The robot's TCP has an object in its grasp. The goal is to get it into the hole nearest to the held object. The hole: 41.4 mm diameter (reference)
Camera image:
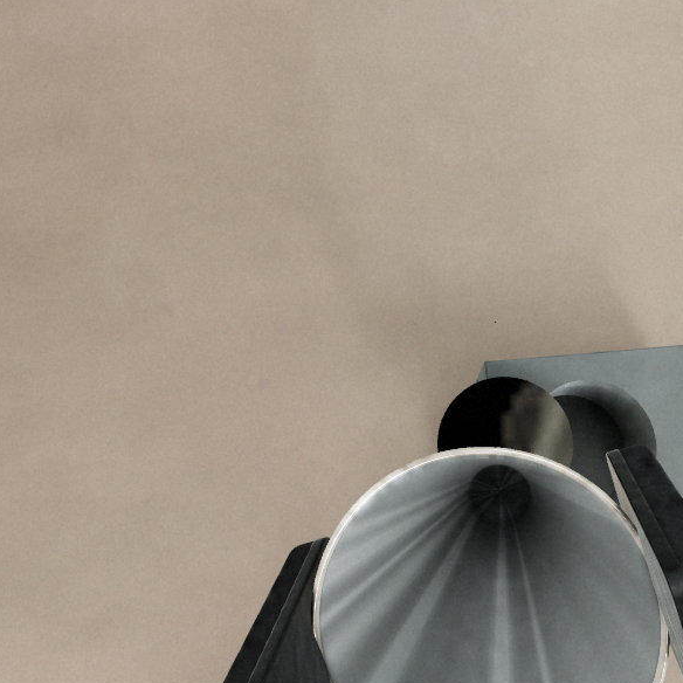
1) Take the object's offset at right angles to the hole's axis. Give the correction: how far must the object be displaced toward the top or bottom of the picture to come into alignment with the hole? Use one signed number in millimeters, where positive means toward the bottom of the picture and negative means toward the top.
-0.7 mm
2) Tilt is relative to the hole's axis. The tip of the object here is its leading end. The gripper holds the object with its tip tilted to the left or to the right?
The tip is tilted to the right.
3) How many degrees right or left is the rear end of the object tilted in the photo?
7° left.
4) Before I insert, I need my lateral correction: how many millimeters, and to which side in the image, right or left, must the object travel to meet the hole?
28.9 mm, right
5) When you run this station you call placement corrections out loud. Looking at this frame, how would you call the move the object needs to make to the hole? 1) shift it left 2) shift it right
2
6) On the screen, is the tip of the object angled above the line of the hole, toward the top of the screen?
Yes
